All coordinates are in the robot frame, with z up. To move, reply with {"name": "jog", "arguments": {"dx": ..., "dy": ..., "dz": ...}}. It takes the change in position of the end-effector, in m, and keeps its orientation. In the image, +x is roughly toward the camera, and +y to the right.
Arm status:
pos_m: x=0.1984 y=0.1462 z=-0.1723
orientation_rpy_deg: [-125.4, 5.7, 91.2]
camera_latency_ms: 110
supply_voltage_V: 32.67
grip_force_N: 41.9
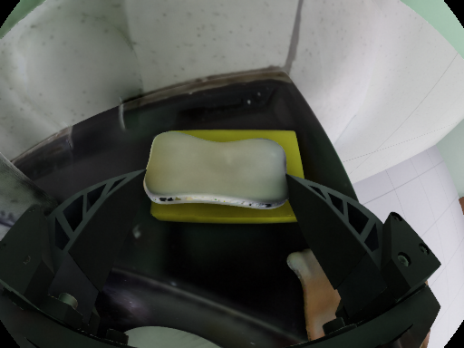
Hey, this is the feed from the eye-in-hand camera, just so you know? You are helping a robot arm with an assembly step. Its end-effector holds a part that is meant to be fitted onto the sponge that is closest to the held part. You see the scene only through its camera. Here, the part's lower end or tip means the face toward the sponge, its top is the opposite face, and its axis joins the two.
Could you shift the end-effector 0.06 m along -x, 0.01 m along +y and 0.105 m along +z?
{"name": "jog", "arguments": {"dx": -0.0600, "dy": 0.0100, "dz": 0.1050}}
